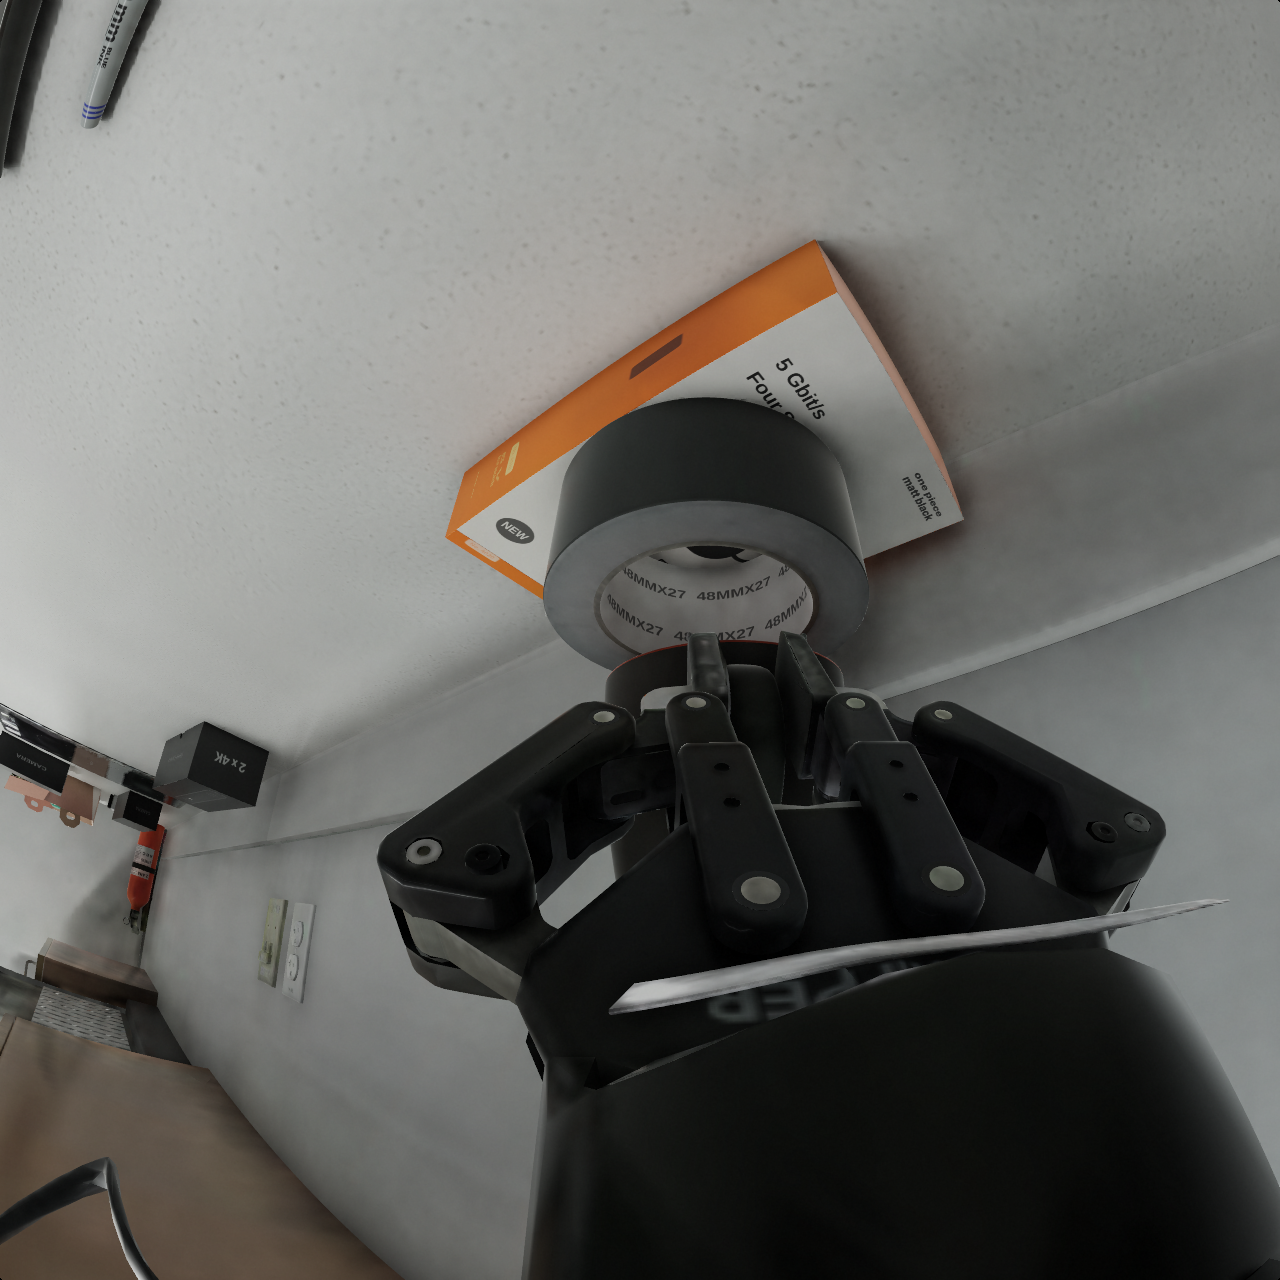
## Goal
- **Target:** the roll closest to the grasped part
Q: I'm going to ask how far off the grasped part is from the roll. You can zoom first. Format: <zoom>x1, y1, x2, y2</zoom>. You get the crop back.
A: <zoom>400, 350, 1000, 950</zoom>
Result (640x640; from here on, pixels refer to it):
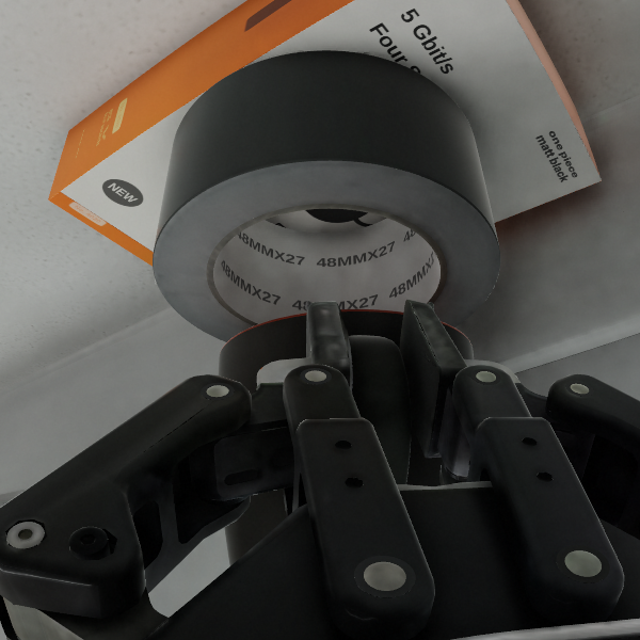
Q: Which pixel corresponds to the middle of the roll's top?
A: (326, 281)
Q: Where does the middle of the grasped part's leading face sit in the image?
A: (346, 359)
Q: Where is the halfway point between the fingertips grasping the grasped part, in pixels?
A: (368, 340)
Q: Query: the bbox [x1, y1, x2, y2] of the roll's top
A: [153, 159, 501, 360]
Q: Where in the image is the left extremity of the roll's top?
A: (156, 286)
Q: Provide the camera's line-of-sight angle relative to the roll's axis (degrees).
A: 56
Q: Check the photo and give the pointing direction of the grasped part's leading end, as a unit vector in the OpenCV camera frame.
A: [0.02, -0.91, 0.41]
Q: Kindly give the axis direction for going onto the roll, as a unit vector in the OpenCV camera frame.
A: [0.05, -0.85, 0.52]
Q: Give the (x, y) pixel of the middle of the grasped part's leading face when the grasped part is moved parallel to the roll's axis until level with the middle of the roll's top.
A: (344, 313)
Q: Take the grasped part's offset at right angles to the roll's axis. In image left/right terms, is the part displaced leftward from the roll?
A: No
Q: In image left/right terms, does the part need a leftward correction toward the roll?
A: Yes
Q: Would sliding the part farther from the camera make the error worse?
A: Yes
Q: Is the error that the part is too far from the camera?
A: Yes
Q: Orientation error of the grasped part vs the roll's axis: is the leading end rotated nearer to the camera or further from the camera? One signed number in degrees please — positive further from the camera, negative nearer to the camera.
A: -7
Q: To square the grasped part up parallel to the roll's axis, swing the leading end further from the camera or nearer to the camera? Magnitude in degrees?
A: 7° further
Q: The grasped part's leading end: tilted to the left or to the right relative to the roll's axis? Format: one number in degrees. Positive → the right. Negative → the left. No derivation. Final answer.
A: 0
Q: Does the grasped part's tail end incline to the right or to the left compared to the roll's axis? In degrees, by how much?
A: 0°
